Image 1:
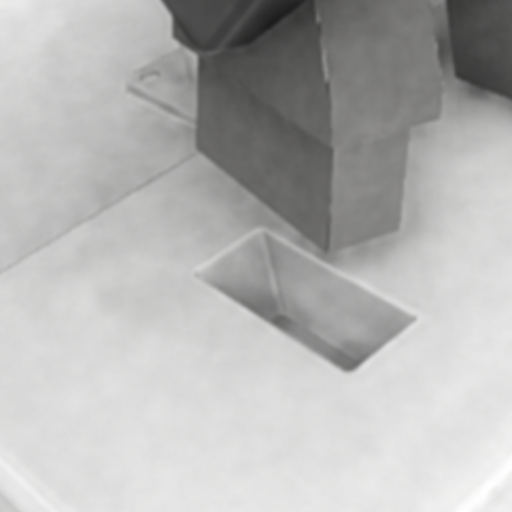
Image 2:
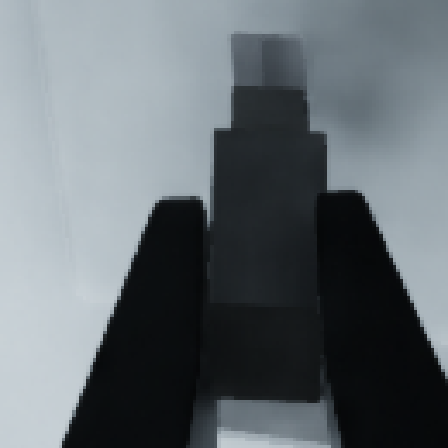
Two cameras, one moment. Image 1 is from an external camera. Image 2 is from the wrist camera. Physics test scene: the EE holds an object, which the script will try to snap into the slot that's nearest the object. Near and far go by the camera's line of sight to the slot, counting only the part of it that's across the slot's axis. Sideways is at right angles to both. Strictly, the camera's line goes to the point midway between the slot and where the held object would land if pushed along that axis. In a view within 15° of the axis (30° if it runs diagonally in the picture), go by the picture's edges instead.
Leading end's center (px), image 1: [293, 187]
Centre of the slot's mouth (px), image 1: [300, 293]
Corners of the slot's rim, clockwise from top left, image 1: [191, 272], [260, 225], [418, 316], [348, 373]
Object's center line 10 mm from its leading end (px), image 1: [300, 69]
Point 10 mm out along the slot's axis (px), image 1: [278, 195]
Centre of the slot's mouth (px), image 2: [273, 121]
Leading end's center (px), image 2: [264, 170]
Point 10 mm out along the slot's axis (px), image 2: [247, 172]
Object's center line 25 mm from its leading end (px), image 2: [265, 348]
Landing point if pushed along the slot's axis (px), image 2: [288, 121]
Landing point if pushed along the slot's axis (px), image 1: [314, 281]

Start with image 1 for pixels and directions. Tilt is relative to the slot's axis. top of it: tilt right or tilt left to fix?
left

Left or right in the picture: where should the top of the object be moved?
Left

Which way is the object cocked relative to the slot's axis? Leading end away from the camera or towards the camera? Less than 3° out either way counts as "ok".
Towards

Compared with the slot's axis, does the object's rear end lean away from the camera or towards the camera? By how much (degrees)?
Away, 5°

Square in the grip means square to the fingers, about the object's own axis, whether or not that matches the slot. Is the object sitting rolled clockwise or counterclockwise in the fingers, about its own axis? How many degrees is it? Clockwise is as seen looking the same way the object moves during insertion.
Clockwise, 6°

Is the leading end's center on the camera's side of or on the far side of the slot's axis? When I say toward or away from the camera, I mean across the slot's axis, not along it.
Far side

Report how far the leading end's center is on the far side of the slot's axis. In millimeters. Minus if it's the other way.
1

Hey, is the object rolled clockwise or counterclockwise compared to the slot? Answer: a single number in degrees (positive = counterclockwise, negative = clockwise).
-7

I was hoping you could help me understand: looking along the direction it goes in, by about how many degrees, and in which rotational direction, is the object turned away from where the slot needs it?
7° clockwise

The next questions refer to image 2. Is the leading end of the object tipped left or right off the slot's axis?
Left
